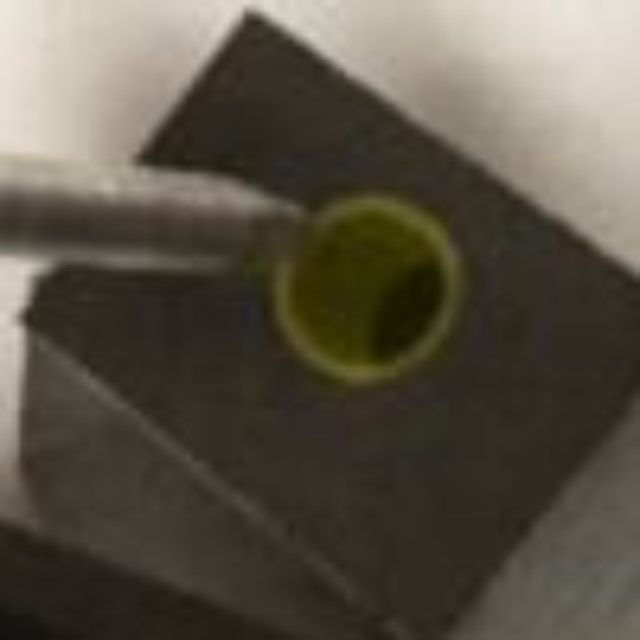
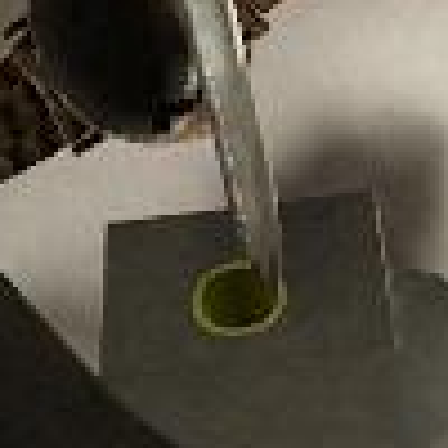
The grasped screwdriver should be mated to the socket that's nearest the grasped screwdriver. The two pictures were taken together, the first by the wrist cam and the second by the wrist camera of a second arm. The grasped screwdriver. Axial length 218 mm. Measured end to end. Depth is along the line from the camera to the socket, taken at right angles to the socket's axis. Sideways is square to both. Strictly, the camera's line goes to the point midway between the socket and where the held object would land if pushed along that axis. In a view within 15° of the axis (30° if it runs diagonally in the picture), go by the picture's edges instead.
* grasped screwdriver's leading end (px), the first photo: (321, 235)
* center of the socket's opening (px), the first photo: (366, 288)
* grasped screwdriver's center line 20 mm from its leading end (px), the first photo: (179, 221)
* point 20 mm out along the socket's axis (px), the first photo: (242, 217)
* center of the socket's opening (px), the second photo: (239, 297)
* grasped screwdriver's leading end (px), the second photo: (273, 296)
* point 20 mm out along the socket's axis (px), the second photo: (219, 180)
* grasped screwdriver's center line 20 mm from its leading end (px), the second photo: (243, 160)
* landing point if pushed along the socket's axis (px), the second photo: (273, 299)
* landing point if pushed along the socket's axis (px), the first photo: (325, 237)

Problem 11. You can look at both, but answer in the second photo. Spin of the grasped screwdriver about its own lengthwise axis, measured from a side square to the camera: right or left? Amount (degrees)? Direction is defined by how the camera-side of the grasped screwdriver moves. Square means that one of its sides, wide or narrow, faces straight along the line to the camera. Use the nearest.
Unclear from this view: probably between 14° left and 17° right. A closer look or another angle would help.

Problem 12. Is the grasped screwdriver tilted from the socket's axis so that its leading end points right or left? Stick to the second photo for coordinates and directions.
right

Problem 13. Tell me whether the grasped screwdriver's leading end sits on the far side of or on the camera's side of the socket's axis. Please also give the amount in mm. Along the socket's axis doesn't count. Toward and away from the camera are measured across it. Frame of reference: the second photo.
1 mm to the camera's side

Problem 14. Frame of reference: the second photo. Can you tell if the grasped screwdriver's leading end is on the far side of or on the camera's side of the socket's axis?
camera's side

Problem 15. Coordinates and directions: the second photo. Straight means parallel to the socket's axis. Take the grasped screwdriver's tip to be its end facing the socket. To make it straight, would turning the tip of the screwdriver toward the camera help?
No
